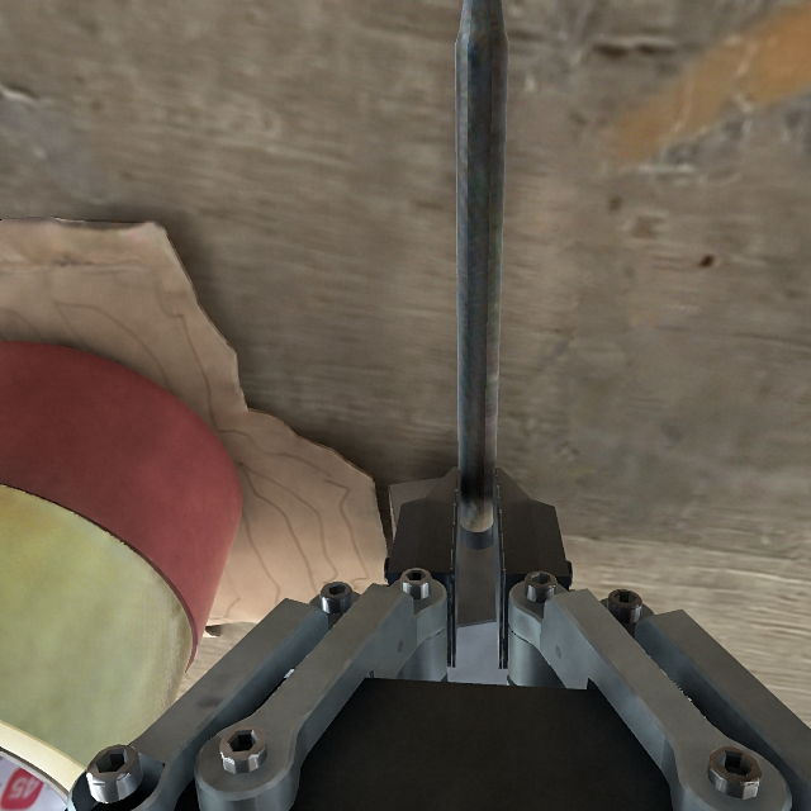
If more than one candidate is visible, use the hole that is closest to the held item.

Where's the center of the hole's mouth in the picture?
[478, 535]
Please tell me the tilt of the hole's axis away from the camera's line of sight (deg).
40°
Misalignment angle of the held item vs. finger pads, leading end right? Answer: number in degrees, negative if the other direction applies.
0
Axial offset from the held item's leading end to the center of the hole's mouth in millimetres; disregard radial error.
9.3 mm
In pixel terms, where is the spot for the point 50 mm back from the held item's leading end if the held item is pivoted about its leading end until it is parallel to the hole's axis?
[478, 371]
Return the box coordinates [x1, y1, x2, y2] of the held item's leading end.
[459, 511, 493, 535]
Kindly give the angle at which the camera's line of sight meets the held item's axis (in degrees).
46°
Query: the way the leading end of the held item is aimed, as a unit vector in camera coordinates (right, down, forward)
[0.05, 0.82, 0.58]
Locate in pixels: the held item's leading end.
[476, 523]
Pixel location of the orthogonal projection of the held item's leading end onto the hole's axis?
[478, 512]
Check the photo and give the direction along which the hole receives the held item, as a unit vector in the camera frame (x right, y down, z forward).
[0.05, 0.77, 0.64]
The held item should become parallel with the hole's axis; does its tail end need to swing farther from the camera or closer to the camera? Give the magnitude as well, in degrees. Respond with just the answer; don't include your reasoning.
Closer, 5°
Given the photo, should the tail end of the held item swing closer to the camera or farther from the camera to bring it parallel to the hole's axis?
Closer
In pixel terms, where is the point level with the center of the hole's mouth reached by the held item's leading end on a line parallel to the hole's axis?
[476, 545]
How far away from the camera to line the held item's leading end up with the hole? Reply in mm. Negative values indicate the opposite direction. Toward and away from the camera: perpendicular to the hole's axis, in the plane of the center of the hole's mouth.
3.6
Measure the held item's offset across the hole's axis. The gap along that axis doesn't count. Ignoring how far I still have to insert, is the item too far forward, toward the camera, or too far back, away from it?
It's too far forward.
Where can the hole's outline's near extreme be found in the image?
[477, 549]
